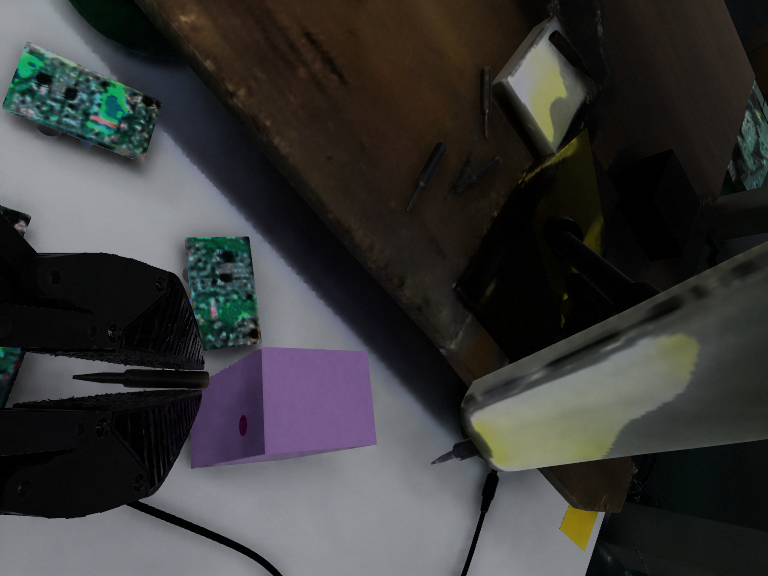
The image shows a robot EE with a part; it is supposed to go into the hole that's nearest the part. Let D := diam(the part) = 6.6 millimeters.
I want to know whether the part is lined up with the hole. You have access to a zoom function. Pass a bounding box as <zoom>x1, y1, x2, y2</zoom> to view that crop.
<zoom>90, 280, 280, 470</zoom>
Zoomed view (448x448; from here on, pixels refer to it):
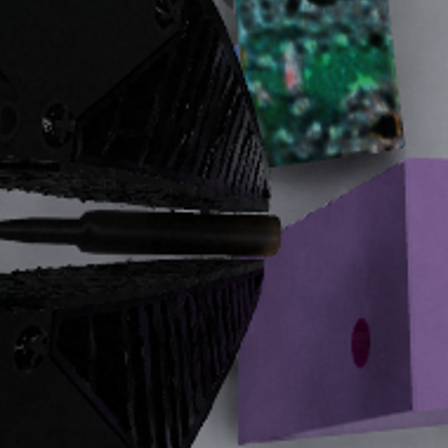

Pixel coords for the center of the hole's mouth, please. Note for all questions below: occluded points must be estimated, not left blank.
[360, 343]

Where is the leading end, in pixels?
[275, 235]

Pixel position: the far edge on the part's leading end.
[268, 236]

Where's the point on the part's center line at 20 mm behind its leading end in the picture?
[144, 233]

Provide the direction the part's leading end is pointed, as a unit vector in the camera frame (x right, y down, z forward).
[0.80, 0.13, 0.58]

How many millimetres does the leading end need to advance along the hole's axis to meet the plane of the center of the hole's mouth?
16.6 mm

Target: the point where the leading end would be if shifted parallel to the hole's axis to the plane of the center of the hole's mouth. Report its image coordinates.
[372, 236]

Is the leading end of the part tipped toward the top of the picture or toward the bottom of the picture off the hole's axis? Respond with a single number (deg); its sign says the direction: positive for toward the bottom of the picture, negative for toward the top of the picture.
+1

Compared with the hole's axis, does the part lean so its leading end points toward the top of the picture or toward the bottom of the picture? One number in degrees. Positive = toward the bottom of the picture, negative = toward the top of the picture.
+1

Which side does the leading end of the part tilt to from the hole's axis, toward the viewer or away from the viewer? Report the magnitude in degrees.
0°

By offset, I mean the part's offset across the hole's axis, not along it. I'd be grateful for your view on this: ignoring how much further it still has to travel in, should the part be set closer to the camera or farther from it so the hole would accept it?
farther

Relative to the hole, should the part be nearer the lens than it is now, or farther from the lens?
Farther

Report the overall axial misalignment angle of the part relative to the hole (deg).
1°
